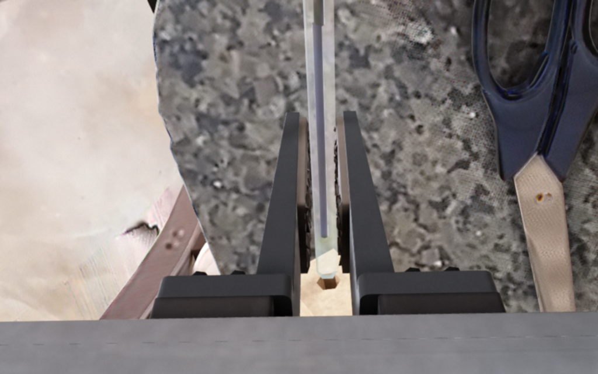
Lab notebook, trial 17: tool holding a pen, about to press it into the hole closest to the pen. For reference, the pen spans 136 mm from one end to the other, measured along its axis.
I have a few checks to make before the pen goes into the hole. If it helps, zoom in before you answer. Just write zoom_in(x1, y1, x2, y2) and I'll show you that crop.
zoom_in(270, 210, 370, 310)
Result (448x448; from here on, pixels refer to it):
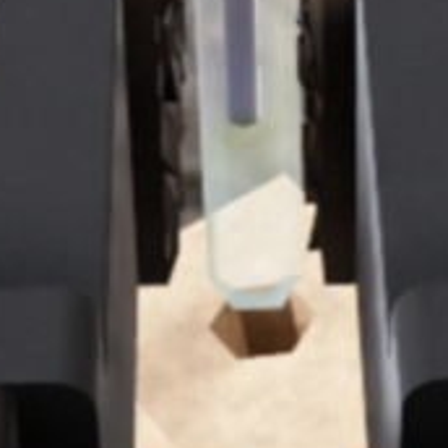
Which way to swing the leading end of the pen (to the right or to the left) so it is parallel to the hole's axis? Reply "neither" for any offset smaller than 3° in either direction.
right
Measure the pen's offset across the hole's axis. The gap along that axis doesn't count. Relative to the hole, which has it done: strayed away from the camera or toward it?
away
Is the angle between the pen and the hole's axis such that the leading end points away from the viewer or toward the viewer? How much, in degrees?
4.6° away
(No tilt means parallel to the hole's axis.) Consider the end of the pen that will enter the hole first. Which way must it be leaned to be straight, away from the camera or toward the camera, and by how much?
Toward the camera, 4.6°
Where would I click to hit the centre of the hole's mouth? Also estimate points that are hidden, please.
x=262, y=320
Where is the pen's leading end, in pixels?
x=255, y=277
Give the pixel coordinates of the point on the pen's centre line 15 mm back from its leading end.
x=251, y=158
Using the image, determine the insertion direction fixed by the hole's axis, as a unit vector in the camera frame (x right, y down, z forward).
[0.18, 0.77, 0.62]
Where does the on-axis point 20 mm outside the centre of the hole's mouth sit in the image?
x=226, y=153
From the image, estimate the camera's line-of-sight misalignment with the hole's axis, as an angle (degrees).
43.0
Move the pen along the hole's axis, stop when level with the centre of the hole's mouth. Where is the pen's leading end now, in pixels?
x=261, y=307
